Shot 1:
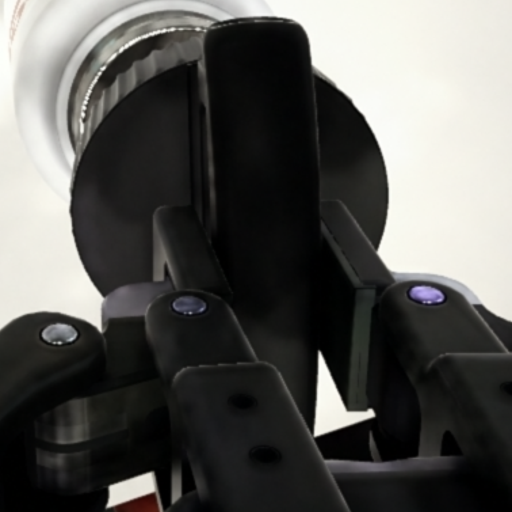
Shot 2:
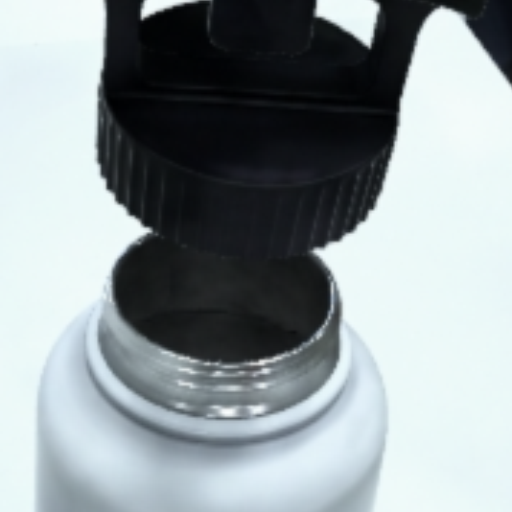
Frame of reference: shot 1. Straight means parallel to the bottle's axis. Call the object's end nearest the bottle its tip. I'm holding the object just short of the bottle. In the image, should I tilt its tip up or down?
Down
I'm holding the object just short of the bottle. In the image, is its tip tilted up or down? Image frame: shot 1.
Up
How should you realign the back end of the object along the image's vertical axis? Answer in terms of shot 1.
Tilt it up
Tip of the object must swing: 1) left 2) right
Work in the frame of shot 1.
1
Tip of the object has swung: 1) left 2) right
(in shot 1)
2
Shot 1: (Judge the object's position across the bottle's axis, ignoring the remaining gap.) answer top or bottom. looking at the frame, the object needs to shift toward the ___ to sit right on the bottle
top
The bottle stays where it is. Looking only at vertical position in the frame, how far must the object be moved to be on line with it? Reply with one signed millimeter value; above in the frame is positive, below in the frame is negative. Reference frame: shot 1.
+1 mm
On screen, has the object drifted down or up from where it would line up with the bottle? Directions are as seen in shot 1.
Down
